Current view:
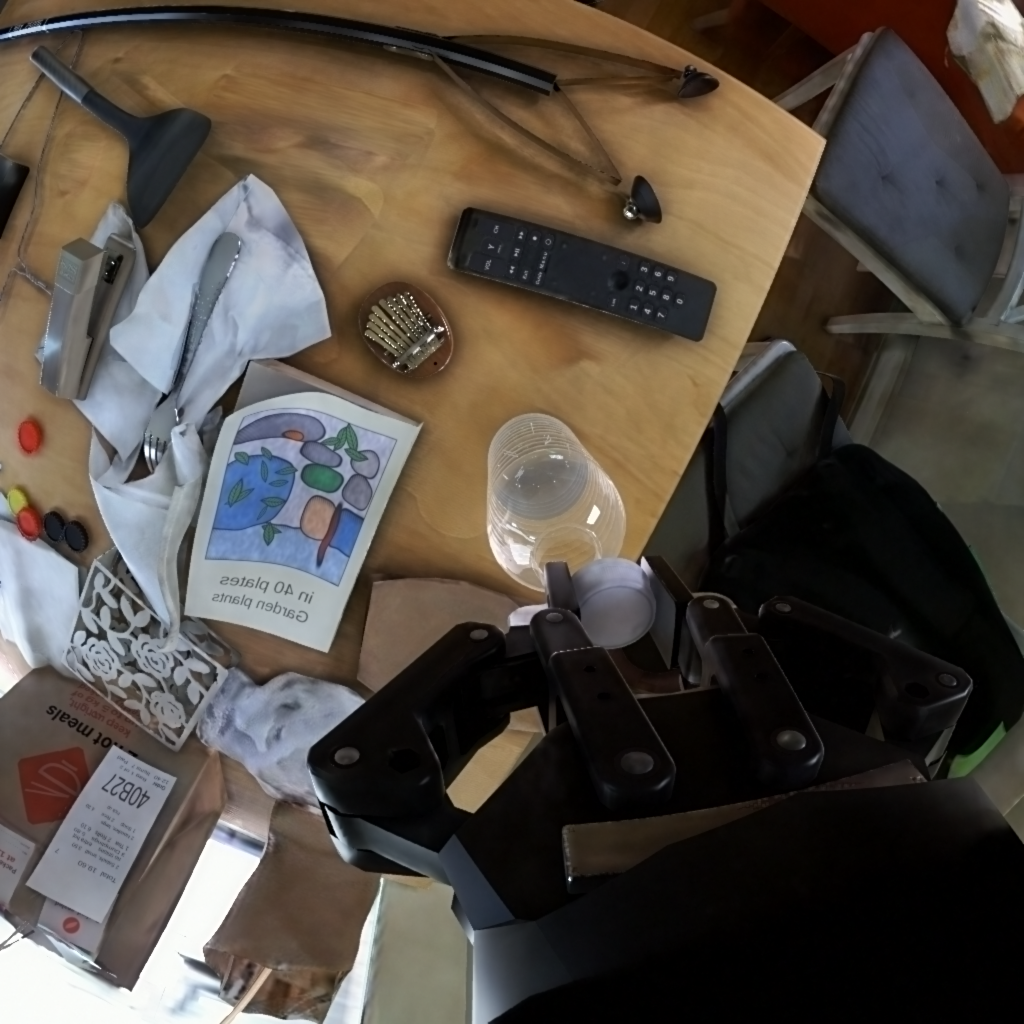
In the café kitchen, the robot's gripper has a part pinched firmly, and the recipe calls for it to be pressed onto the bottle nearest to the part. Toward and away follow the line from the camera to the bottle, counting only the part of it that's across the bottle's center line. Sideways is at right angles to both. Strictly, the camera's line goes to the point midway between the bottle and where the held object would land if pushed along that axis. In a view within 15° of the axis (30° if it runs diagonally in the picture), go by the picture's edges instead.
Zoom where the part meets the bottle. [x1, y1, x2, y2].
[520, 510, 750, 740]
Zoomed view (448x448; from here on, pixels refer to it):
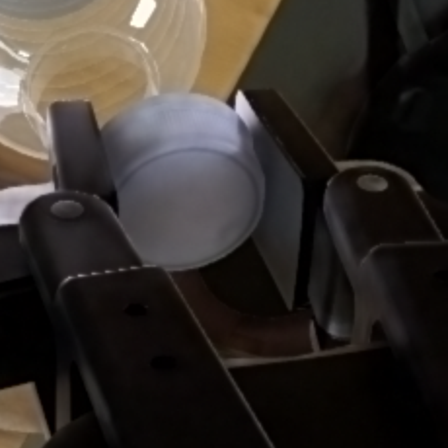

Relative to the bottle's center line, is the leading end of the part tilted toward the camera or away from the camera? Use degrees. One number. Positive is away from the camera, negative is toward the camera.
-8

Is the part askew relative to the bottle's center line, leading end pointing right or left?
right

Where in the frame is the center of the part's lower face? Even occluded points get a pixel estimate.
(169, 164)

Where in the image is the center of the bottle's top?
(92, 94)

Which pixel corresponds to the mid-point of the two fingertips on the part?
(160, 145)

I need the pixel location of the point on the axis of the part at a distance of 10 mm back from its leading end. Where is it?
(180, 202)

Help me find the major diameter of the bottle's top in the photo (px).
141

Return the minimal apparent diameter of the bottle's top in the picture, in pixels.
128

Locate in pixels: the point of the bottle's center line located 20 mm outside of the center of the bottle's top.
(107, 138)

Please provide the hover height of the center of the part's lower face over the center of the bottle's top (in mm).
35.6

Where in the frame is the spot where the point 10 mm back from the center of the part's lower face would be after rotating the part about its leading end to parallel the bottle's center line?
(182, 194)

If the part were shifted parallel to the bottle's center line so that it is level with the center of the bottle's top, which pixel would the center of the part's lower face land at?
(133, 80)

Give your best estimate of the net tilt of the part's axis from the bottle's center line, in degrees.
9
